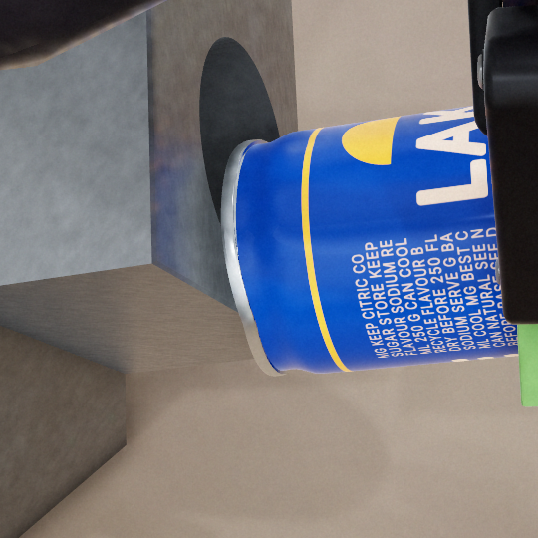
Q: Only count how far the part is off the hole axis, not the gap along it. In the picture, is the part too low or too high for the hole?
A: It's too low in the picture.
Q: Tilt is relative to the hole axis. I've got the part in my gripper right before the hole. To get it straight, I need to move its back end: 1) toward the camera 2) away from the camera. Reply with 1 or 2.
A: 1
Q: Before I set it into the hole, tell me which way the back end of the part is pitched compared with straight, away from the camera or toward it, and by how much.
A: Away from the camera by 3°
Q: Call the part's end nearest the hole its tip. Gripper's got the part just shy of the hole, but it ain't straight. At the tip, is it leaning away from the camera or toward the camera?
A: Toward
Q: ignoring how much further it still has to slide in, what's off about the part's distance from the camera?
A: it's too close
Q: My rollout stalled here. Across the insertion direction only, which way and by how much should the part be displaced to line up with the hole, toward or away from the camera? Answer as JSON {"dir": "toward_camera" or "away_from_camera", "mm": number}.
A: {"dir": "away_from_camera", "mm": 11.1}
